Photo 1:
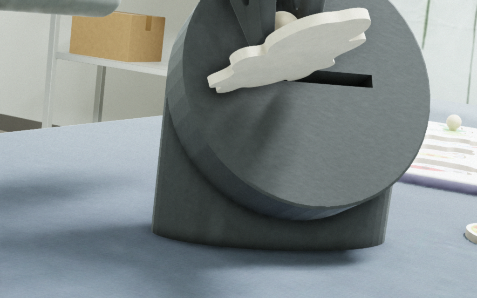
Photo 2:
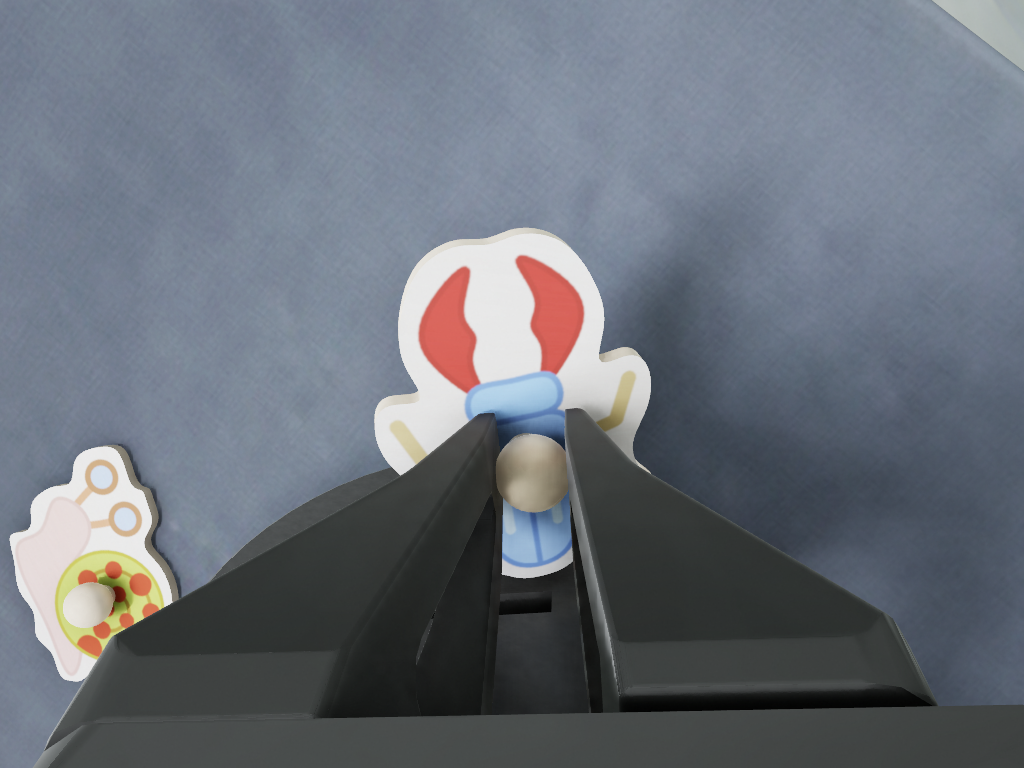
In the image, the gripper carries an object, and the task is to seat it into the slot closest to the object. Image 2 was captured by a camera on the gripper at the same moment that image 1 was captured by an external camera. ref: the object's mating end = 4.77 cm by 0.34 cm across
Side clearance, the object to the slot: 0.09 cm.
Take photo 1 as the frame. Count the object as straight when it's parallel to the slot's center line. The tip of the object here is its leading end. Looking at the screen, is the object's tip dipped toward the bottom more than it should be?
No

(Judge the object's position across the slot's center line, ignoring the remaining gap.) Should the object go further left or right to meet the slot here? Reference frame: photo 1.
right

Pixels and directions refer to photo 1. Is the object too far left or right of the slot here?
left

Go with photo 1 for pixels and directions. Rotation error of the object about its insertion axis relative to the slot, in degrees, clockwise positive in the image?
-14

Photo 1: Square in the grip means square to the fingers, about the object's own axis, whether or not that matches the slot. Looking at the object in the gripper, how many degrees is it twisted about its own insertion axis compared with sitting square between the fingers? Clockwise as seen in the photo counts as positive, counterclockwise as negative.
-13°

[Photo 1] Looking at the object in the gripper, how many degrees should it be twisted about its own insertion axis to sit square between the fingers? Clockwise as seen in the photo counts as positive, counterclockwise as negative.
13°

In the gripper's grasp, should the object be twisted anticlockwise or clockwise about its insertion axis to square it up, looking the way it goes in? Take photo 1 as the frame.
Clockwise

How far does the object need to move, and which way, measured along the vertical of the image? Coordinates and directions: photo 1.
5.9 mm toward the top

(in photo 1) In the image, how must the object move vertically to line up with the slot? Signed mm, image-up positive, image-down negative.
+5.9 mm

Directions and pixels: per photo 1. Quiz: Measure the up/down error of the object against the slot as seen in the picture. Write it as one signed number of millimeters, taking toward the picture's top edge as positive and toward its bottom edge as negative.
-5.9 mm
